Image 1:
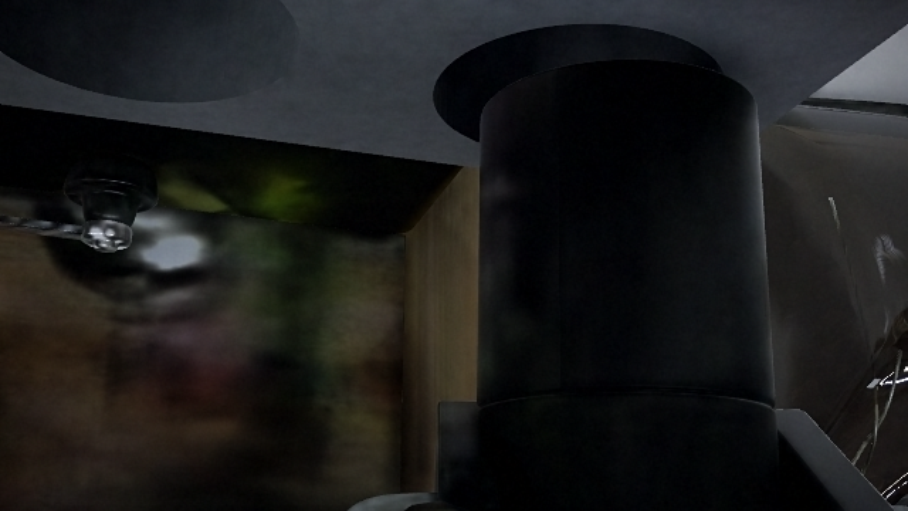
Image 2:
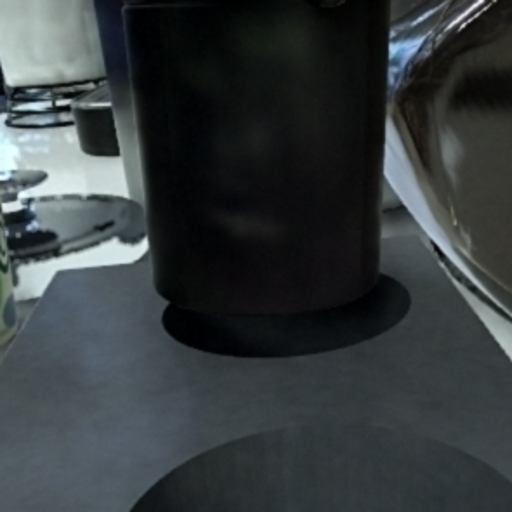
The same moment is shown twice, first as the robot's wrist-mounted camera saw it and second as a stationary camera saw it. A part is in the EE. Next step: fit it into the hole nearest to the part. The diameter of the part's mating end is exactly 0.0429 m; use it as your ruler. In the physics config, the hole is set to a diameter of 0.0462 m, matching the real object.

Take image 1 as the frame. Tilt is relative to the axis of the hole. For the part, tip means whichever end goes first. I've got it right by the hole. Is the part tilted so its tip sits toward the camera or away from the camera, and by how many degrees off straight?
Tip toward the camera, 3°

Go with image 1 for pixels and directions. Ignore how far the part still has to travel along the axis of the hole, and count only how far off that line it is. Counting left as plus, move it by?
6.0 mm

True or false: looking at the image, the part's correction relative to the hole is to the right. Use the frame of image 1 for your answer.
False
